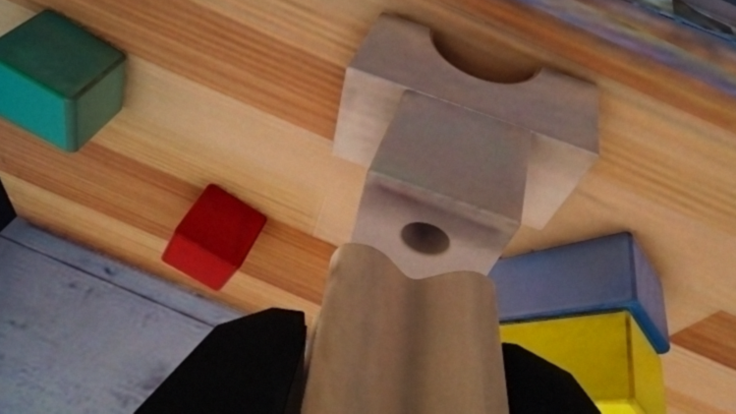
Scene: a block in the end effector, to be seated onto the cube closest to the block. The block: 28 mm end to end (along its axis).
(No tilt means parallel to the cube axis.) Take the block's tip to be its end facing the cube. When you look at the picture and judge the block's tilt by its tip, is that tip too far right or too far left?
The tip is too far left.
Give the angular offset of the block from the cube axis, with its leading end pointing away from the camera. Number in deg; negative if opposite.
+6
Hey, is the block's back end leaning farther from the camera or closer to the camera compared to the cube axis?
closer
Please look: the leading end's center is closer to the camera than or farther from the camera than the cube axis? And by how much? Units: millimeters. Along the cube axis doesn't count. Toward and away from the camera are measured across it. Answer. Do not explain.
13.9 mm closer
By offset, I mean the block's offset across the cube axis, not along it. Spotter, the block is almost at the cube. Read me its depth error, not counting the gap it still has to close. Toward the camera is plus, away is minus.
+13.9 mm
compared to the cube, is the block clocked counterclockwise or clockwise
clockwise
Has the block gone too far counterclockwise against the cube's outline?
No
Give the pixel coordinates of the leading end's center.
[398, 305]
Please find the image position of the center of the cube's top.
[423, 242]
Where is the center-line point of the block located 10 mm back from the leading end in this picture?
[394, 366]
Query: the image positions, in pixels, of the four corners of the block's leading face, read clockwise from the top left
[337, 236], [505, 276], [445, 358], [309, 329]
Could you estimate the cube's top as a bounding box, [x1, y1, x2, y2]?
[345, 170, 524, 301]
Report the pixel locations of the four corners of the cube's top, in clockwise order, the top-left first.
[366, 170], [524, 226], [470, 301], [345, 256]
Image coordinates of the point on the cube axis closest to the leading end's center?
[393, 346]
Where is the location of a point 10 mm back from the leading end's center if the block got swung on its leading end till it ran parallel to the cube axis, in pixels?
[379, 366]
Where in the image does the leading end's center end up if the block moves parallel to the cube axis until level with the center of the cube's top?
[431, 197]
